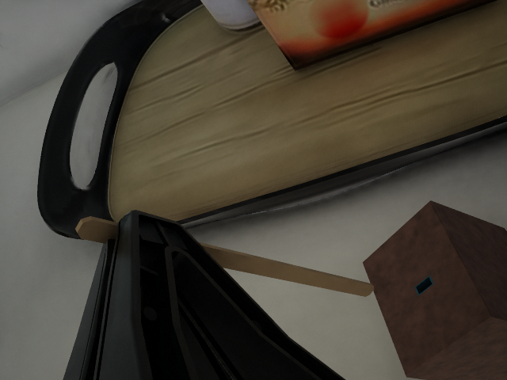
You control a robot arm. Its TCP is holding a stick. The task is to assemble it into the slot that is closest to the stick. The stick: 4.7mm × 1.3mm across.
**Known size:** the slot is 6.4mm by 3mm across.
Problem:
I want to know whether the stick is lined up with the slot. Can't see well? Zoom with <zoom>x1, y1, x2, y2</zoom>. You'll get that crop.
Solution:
<zoom>270, 180, 470, 380</zoom>
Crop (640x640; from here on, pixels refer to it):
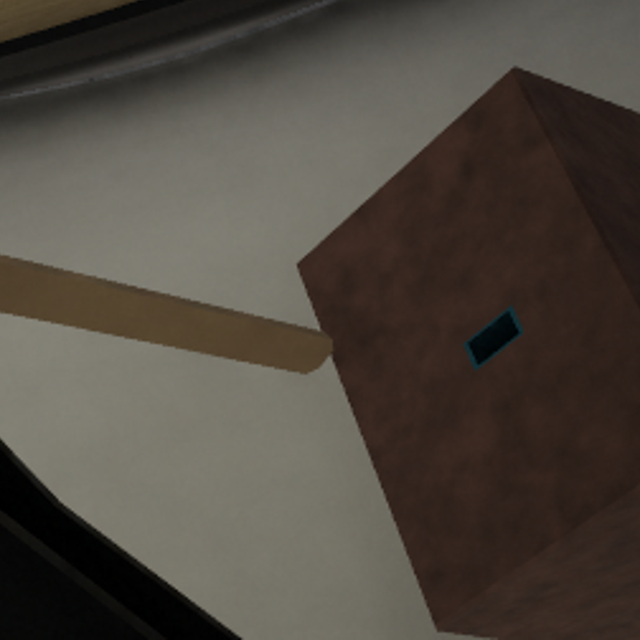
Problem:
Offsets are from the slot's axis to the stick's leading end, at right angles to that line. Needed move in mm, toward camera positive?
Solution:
3.5 mm
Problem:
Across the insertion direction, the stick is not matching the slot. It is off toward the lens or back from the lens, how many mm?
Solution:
Back from the lens, 3.5 mm.
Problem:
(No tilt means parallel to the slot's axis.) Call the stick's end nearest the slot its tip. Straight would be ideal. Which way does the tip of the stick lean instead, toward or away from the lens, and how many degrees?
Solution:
Away from the lens, 16°
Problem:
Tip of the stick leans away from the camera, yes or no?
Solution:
Yes
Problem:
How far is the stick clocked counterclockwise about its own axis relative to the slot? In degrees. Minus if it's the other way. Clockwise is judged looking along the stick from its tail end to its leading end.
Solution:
18
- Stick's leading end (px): (322, 354)
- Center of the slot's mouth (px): (493, 338)
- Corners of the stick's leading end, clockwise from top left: (331, 333), (340, 341), (313, 376), (305, 367)
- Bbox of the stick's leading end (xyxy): [305, 333, 340, 376]
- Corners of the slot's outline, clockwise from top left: (467, 343), (508, 310), (519, 333), (478, 365)
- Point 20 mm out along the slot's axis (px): (360, 303)
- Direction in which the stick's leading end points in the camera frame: [0.67, 0.24, 0.70]
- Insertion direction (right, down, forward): [0.83, 0.26, 0.48]
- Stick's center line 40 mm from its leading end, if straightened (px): (9, 280)
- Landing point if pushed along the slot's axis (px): (457, 386)
